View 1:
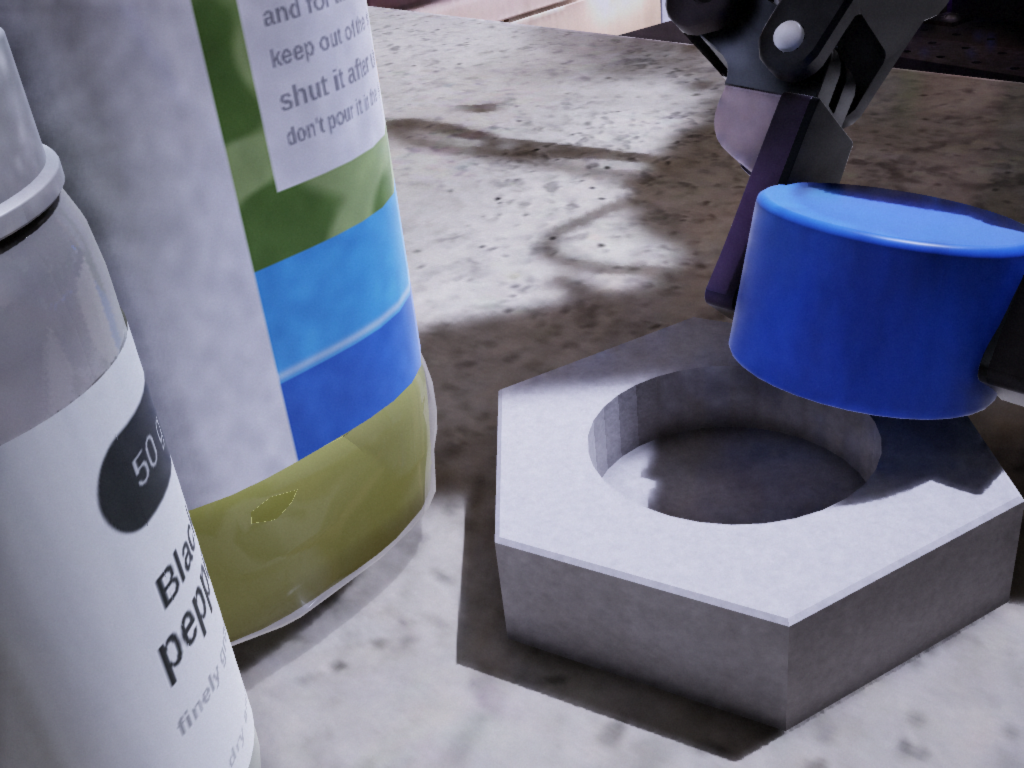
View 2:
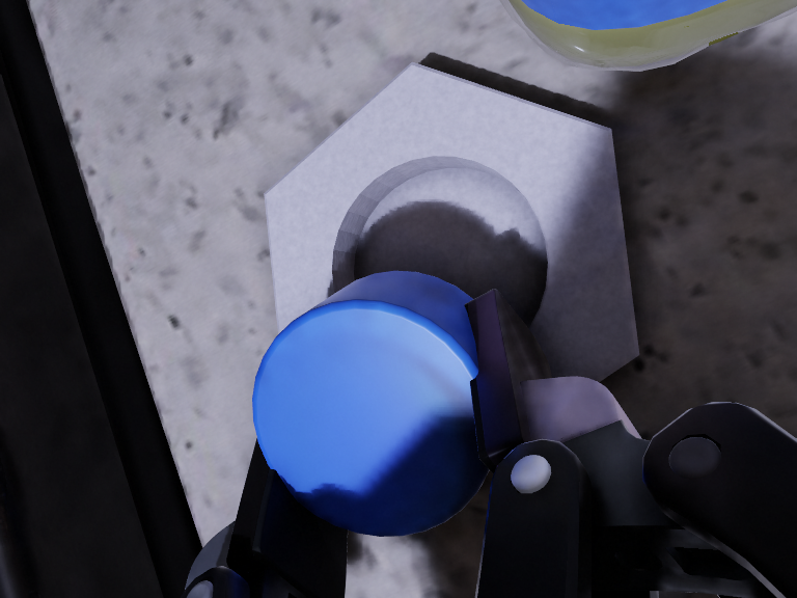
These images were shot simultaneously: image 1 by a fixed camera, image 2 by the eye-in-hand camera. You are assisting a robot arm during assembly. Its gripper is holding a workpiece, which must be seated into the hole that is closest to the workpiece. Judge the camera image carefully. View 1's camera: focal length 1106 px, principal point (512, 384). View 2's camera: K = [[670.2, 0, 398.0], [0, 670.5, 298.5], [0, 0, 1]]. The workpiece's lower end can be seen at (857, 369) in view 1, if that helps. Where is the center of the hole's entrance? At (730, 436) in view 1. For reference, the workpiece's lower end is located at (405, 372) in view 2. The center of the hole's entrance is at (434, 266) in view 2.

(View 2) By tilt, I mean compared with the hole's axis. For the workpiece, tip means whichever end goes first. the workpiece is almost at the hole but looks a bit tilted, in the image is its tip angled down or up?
its tip is angled up.
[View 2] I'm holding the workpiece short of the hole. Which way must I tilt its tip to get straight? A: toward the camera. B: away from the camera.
A
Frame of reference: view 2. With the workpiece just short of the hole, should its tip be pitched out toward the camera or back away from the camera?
Out toward the camera
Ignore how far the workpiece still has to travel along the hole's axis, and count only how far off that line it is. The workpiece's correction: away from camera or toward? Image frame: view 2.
Toward the camera.
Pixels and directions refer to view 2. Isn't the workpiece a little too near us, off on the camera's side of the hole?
No
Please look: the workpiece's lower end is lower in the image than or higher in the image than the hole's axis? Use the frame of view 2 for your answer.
lower
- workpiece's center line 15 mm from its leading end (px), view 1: (878, 280)
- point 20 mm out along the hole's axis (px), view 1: (730, 326)
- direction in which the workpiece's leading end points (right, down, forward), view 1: [-0.10, 0.92, 0.37]
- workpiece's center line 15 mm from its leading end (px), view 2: (386, 399)
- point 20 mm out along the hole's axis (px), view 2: (406, 260)
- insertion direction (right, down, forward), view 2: [0.31, 0.01, 0.95]
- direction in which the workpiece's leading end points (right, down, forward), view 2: [0.25, -0.23, 0.94]
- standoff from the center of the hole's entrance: 8 mm
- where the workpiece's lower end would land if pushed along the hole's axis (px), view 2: (416, 368)
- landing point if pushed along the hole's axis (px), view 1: (855, 409)
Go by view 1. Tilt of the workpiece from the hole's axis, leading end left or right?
left
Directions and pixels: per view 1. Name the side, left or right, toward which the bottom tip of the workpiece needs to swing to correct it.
right
